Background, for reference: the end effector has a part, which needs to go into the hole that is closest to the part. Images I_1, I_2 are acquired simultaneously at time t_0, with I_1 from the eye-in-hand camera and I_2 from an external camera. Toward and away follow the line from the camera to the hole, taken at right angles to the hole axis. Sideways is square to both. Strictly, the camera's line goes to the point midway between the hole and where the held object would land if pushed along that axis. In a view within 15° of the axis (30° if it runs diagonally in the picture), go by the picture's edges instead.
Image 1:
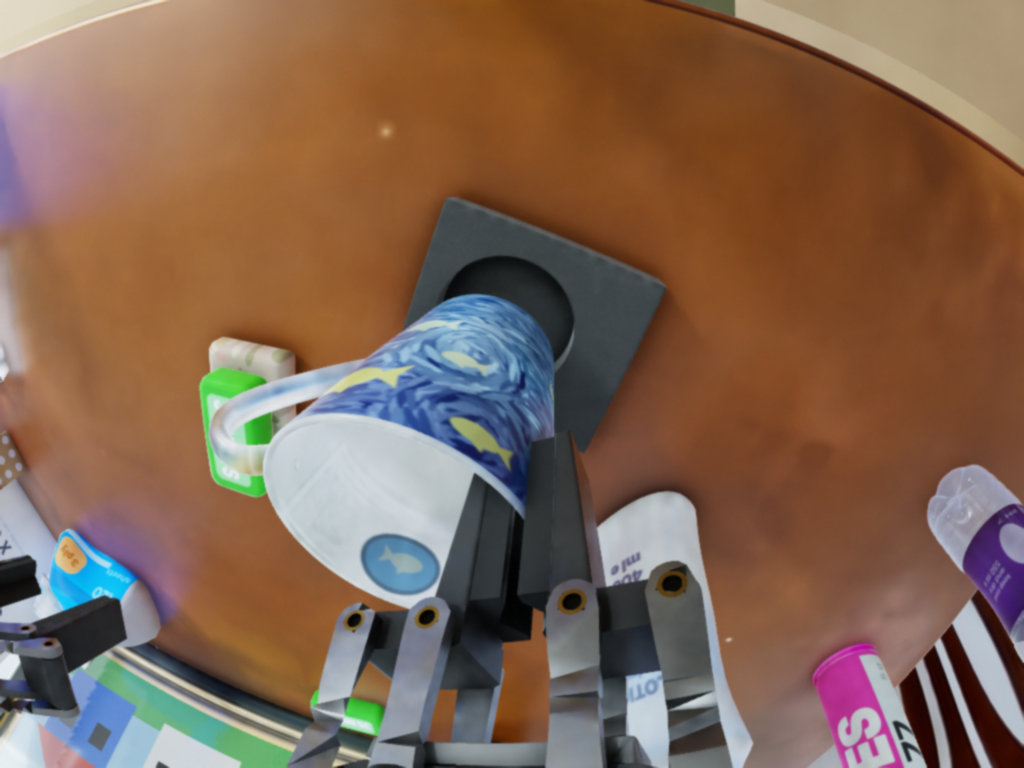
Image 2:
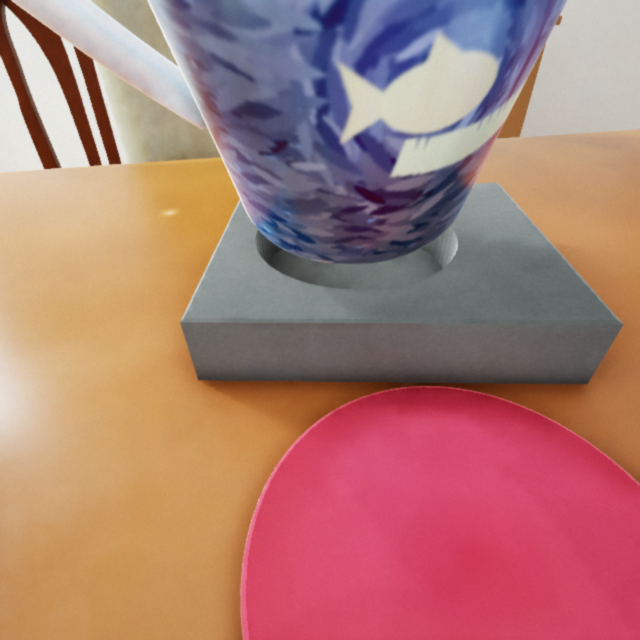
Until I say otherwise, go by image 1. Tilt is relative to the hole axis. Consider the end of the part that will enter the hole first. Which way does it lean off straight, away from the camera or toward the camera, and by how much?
Toward the camera, 14°
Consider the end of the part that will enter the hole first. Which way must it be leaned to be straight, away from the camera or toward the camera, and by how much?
Away from the camera, 14°
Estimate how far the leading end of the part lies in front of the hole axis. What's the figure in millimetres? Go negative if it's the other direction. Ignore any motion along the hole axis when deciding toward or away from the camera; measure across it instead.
-10.3
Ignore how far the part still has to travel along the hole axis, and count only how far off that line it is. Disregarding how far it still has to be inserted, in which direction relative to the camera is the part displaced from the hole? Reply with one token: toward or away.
away
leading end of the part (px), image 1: (485, 354)
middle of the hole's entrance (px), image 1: (502, 326)
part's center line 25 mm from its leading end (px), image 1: (470, 385)
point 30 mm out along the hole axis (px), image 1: (493, 344)
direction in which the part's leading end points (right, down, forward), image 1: [0.23, -0.57, 0.79]
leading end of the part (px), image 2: (351, 192)
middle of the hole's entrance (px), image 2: (354, 233)
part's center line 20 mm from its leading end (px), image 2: (352, 128)
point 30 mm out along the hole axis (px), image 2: (358, 144)
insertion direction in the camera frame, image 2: [0.02, 0.78, 0.63]
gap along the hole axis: 18.7 mm
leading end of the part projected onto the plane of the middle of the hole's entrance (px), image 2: (349, 247)
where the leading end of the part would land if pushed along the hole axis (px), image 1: (492, 342)
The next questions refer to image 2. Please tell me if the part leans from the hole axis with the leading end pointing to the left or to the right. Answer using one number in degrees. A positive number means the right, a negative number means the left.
1
